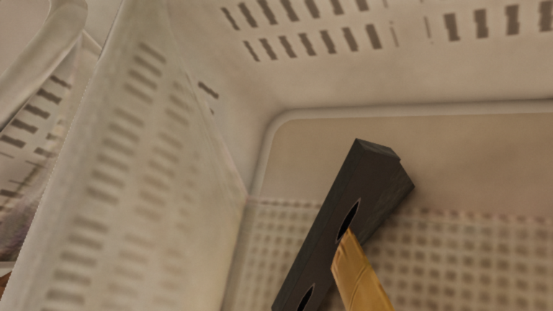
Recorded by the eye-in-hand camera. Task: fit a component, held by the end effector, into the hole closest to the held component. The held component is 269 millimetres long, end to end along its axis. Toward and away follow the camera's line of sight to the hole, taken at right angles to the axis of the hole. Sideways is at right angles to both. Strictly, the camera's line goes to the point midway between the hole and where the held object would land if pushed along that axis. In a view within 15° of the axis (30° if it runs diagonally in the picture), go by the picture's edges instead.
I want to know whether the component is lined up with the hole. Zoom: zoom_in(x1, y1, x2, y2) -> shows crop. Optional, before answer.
zoom_in(270, 141, 440, 311)
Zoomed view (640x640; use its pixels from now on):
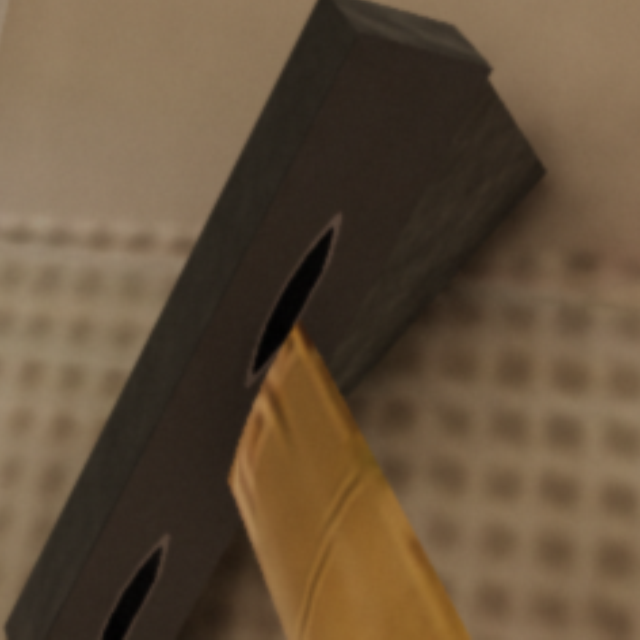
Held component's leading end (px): (263, 401)
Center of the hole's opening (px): (291, 302)
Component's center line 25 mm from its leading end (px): (299, 482)
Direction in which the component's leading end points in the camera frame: [-0.09, -0.31, 0.95]
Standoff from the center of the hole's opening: 21.5 mm
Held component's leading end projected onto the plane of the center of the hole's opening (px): (224, 323)
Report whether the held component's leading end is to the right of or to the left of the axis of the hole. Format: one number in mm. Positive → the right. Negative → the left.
-12.7
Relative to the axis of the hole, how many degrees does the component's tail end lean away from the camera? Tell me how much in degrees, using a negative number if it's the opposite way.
-13.1
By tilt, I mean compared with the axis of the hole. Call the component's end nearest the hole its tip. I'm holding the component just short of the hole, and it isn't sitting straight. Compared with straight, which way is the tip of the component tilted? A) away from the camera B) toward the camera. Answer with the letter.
A
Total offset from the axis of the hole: 13.0 mm
